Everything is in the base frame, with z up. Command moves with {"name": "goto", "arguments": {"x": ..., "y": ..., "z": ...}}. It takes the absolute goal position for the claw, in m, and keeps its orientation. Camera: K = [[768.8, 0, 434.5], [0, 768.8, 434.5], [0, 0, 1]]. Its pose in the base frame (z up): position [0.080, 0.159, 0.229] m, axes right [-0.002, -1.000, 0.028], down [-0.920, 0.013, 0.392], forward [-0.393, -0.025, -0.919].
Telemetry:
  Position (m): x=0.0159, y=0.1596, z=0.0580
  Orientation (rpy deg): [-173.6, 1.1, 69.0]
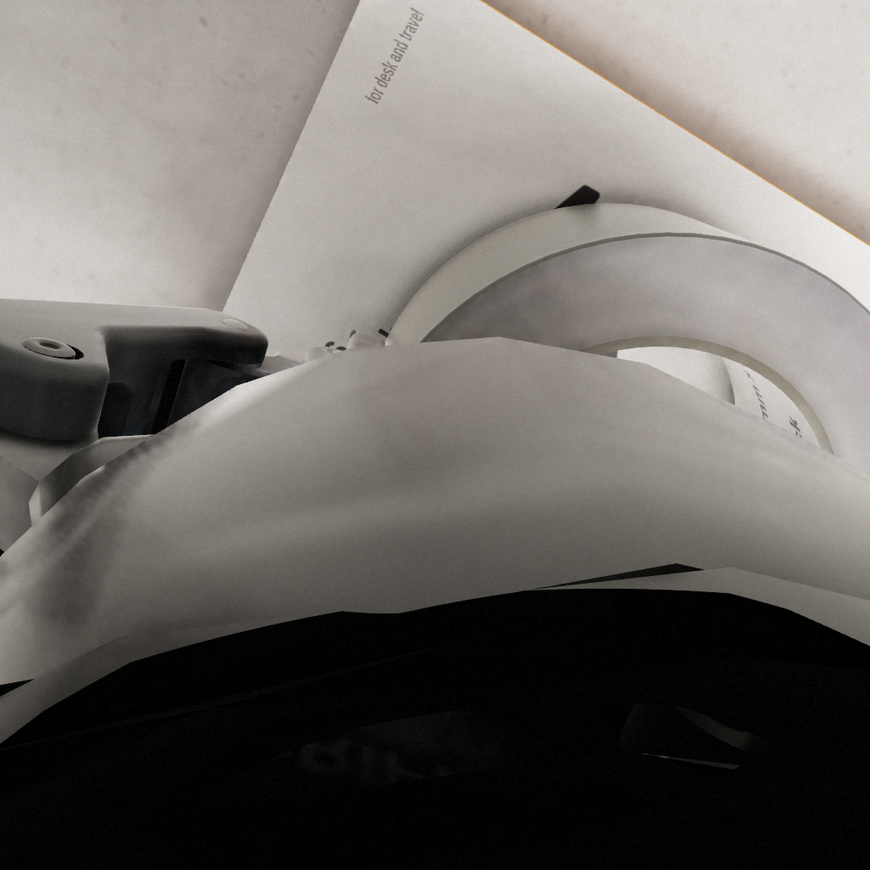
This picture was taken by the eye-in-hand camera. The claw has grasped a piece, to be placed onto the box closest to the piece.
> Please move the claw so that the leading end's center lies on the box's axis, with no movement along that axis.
{"name": "goto", "arguments": {"x": 0.0259, "y": 0.1551, "z": 0.0580}}
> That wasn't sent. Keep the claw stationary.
{"name": "goto", "arguments": {"x": 0.0159, "y": 0.1596, "z": 0.0580}}
